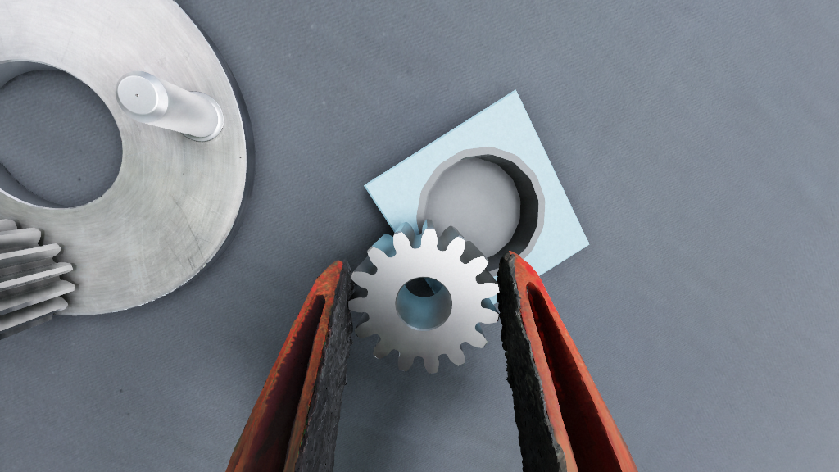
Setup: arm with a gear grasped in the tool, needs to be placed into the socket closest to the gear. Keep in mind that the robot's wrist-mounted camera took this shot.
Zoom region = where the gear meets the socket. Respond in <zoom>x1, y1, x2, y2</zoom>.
<zoom>180, 40, 610, 470</zoom>
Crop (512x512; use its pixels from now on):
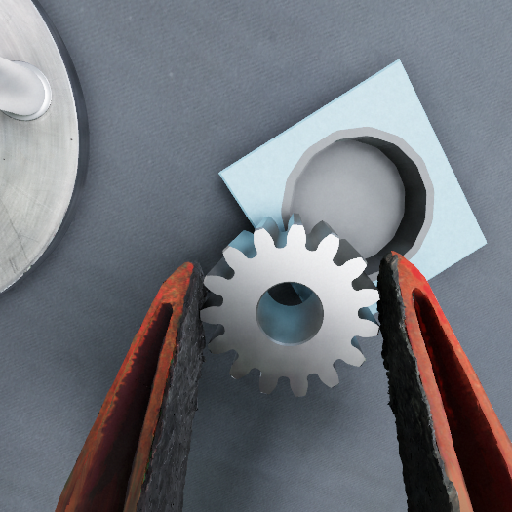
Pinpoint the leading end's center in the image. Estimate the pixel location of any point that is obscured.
(290, 282)
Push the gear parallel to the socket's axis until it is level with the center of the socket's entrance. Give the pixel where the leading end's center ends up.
(287, 275)
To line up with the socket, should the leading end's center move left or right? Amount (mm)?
Right, 23.2 mm
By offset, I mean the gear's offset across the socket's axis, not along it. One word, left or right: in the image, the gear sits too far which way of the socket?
left
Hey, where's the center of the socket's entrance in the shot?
(359, 208)
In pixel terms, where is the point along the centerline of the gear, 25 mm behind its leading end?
(289, 314)
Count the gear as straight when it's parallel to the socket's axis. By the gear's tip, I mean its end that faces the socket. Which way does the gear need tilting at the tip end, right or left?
Left
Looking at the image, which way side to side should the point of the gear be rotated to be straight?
Left
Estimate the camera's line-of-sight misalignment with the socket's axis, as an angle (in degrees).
20 degrees
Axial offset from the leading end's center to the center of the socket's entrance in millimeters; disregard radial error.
6.3 mm
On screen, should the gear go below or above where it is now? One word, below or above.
above
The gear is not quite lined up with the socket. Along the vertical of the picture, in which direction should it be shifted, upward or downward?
Upward
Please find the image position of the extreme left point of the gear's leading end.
(221, 281)
